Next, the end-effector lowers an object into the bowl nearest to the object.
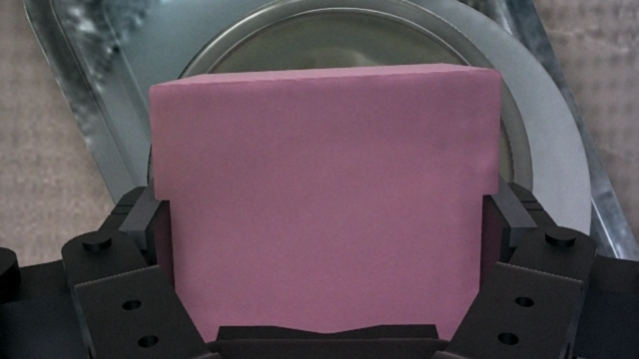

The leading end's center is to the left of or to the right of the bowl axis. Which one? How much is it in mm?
Left, 10.0 mm
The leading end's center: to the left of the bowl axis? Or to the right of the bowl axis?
Left
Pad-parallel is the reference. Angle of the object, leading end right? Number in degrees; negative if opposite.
-1
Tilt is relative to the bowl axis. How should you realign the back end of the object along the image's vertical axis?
Tilt it up
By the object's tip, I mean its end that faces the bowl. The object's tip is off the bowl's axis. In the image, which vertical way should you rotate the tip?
Down
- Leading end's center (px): (323, 189)
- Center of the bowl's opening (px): (344, 183)
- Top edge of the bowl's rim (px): (344, 5)
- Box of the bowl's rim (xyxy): [165, 5, 516, 358]
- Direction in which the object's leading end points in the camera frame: [0.00, -0.20, 0.98]
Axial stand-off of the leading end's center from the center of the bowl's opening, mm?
Hard to tell from nearly end-on: roughly 25 to 49 mm. A side view would settle it.
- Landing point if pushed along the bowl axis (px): (315, 184)
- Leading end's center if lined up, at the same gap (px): (357, 189)
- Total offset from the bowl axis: 10.0 mm
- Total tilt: 10 deg
